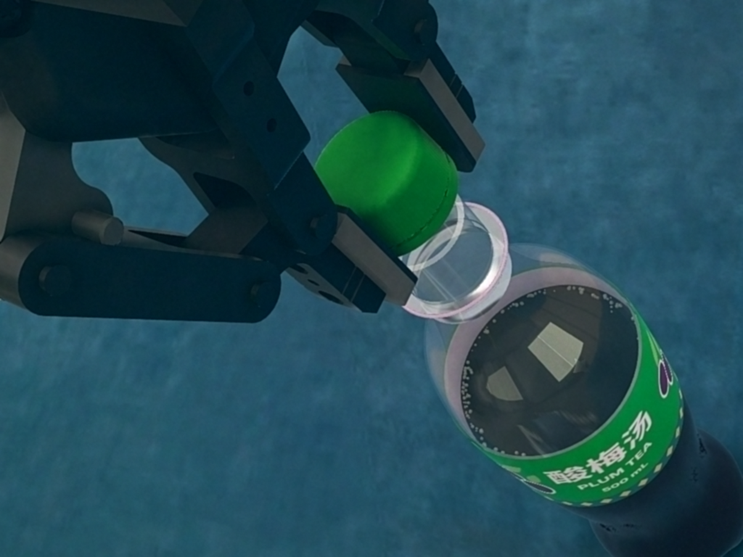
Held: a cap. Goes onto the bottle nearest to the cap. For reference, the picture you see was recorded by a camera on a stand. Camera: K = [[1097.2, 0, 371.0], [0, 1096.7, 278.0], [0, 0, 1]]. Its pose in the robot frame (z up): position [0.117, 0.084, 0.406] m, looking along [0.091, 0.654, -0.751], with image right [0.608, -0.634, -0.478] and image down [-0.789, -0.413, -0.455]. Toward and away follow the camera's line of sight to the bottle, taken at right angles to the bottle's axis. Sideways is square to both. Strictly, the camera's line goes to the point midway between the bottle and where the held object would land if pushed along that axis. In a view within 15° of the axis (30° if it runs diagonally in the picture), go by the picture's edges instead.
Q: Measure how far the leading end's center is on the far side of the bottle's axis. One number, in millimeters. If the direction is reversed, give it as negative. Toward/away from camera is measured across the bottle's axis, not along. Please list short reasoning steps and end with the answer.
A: Leading end at (401, 202), bottle at (417, 226)
Gap along the axis ≈ 12.3 mm
Pushed straight on, it lands at (424, 228)
Its miss has a component of 6.6 px nearer to the camera
Scale that way ≈ 3.11 px/mm
Offset = 6.6 / 3.11 = 2.1 mm
Answer: -2.1

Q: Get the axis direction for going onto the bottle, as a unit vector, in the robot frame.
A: [0.00, 0.00, -1.00]

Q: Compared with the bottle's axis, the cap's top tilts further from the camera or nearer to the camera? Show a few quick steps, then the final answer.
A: If it were straight, the cap would be seen about 43° from end-on
It's seen about 47° from end-on
Its top leans 47 - 43 = 4° further from the camera, so its leading end points nearer to the camera
Answer: Further

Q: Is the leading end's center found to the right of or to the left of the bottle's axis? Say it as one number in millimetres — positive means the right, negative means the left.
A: 1.0

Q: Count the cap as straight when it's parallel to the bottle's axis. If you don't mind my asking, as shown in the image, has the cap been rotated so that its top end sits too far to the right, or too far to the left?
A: Its top end sits 3° too far to the left.

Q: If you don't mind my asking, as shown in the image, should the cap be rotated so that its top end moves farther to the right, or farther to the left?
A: Its top end should move 3° farther to the right.

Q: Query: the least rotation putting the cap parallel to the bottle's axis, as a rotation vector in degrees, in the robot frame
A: [5, 2, 0]

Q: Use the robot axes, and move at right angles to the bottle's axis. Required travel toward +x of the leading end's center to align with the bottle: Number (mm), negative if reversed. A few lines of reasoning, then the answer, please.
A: Move to the right ≈ -1.0 mm, along [0.97, -0.23, 0.00]
Move further from the camera ≈ 2.1 mm, along [0.23, 0.97, 0.00]
x: -1.0 × 0.97 + 2.1 × 0.23 = -0.5 mm
Answer: -0.5

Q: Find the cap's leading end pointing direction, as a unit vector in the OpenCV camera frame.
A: [0.54, 0.46, 0.70]

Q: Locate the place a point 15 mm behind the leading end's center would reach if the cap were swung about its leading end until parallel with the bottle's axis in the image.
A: (370, 167)

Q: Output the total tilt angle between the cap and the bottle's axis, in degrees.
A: 5°
